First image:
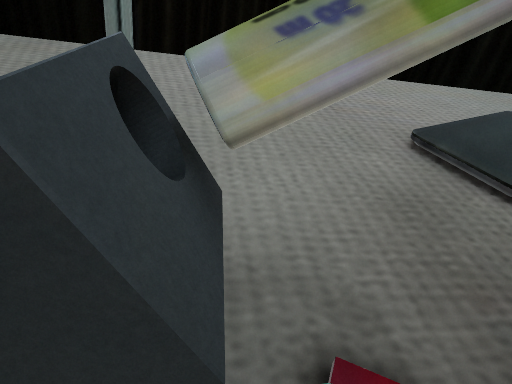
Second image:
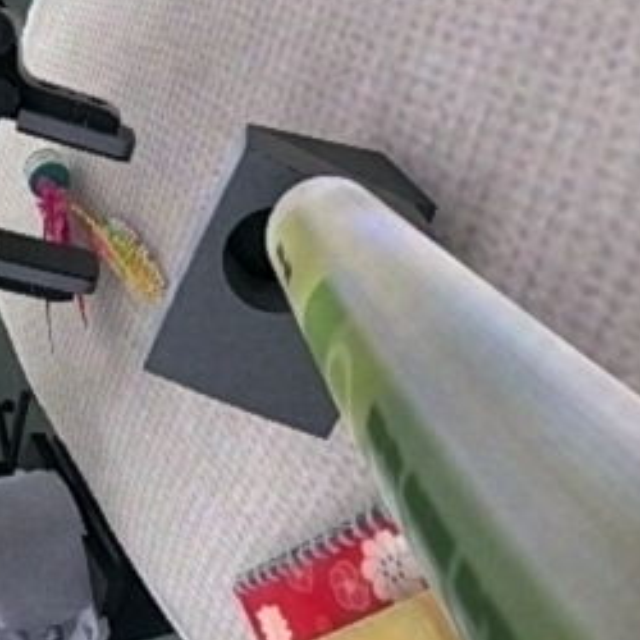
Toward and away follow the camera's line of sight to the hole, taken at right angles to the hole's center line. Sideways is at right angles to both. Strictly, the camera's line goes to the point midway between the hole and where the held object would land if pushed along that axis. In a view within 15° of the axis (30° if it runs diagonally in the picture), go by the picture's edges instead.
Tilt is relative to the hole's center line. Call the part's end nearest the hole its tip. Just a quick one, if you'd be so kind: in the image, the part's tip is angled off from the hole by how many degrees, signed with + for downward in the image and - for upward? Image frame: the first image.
-2°
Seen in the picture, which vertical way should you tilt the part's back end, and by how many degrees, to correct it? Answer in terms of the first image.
Up, 2°
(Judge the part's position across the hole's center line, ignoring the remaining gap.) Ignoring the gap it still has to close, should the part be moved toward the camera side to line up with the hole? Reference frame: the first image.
Yes
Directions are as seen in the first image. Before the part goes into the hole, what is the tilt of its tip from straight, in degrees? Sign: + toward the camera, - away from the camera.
+6°
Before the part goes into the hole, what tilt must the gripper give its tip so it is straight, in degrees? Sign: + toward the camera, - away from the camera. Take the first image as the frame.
-6°
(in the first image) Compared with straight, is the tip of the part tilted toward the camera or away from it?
The tip is tilted 6° toward the camera.
